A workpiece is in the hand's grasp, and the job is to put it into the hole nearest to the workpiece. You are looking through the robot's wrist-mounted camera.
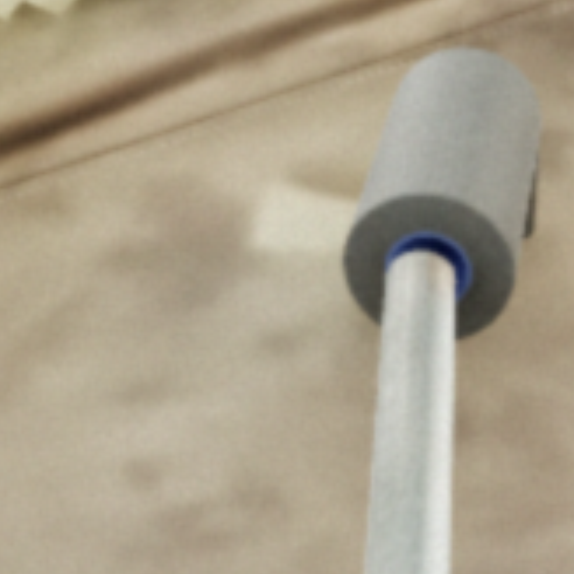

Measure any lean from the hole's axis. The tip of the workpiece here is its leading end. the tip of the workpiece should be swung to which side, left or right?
right

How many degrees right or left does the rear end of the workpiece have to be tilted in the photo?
6.6° left.

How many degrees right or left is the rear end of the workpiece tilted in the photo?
6.6° right.

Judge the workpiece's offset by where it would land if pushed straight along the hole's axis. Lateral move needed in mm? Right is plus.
0.7 mm

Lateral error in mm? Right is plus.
-0.7 mm

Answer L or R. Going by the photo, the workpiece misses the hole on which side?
L

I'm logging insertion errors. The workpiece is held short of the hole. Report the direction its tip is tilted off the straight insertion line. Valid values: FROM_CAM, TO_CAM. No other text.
TO_CAM

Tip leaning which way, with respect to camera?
Toward the camera.

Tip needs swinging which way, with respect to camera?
Away from the camera.
